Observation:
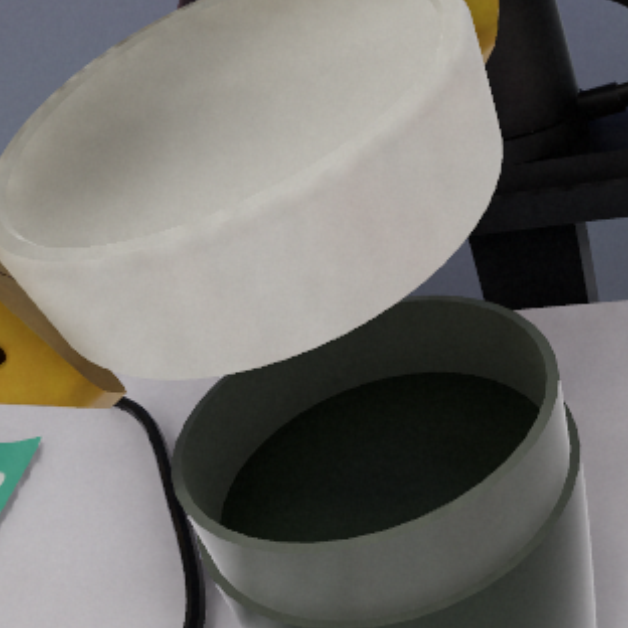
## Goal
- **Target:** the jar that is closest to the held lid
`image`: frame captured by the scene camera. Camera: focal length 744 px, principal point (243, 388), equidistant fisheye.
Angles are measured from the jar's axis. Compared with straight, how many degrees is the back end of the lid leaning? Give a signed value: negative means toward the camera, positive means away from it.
-16°
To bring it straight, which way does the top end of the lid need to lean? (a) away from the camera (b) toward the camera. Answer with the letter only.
a
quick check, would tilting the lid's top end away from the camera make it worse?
no
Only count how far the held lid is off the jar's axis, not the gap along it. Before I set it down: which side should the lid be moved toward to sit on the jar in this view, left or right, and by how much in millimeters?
Right, 1.7 millimeters
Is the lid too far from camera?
Yes
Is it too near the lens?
No
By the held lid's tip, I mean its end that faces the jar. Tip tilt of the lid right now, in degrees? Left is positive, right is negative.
-4°
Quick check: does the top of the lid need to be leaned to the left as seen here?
No.
